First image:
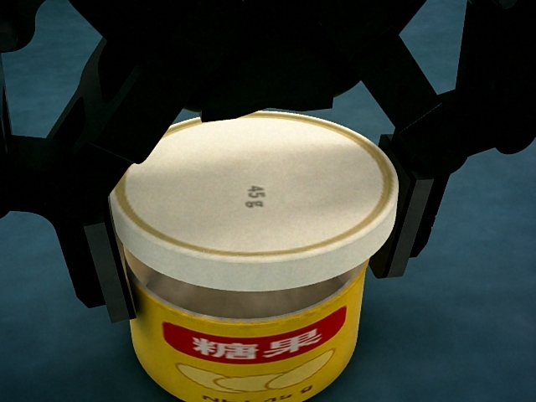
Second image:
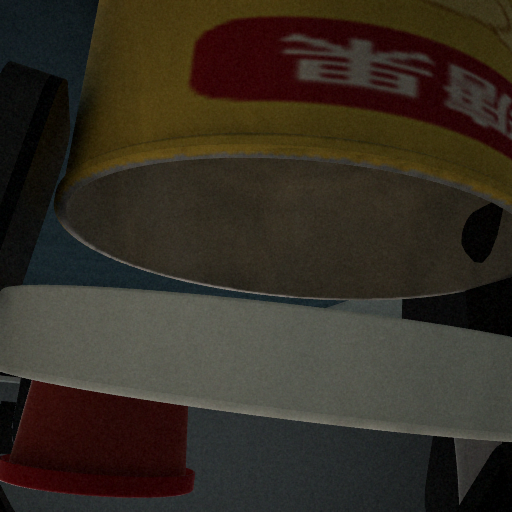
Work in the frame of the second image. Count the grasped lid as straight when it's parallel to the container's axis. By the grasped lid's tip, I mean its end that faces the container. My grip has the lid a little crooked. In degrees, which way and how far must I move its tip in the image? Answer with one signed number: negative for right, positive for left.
1.6°

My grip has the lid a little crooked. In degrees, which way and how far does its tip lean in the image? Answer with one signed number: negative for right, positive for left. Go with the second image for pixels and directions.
-1.6°

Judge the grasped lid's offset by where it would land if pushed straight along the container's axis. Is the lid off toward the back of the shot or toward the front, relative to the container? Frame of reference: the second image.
Toward the front

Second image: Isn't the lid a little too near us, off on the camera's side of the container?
Yes

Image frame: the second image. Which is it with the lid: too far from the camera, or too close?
Too close to the camera, 5 mm.

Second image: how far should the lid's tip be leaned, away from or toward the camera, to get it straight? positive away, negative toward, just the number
+4.6°
